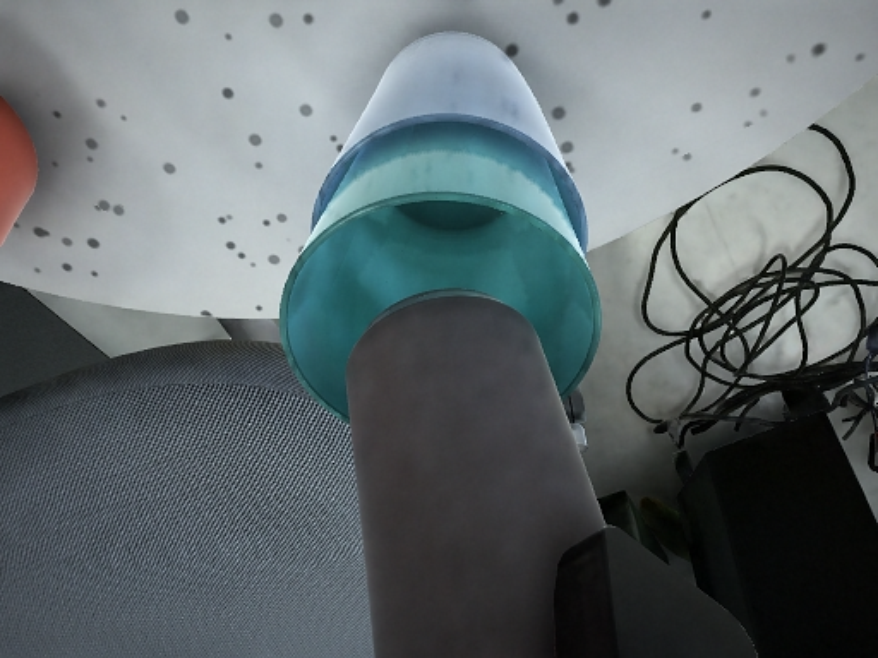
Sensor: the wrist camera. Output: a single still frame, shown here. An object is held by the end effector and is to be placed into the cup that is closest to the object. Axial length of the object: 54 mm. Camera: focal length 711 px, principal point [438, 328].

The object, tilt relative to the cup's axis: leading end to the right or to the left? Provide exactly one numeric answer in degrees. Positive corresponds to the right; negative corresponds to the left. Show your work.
Leading end at [439, 347]
30 mm back along its center line: [483, 537]
If it were straight, that would be at [432, 517]
The difference has a component of 52.9 px to the right
At about 8.76 px/mm, that's 52.9 / 8.76 = 6.0 mm
Its tail end leans asin(6.0 / 30) = 12° that way, so its leading end points to the left
Answer: -12

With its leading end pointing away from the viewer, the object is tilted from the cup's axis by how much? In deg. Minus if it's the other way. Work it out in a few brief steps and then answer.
If it were straight, the object would be seen about 39° from end-on
It's seen about 49° from end-on
Its tail end leans 49 - 39 = 10° away from the viewer, so its leading end points toward the viewer
Answer: -10
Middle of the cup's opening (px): [440, 337]
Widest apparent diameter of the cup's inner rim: 306 px
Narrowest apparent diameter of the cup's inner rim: 242 px
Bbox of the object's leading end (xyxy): [353, 284, 523, 401]
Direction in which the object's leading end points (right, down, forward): [-0.17, -0.72, 0.67]
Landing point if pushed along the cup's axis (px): [440, 334]
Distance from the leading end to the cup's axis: 0.6 mm
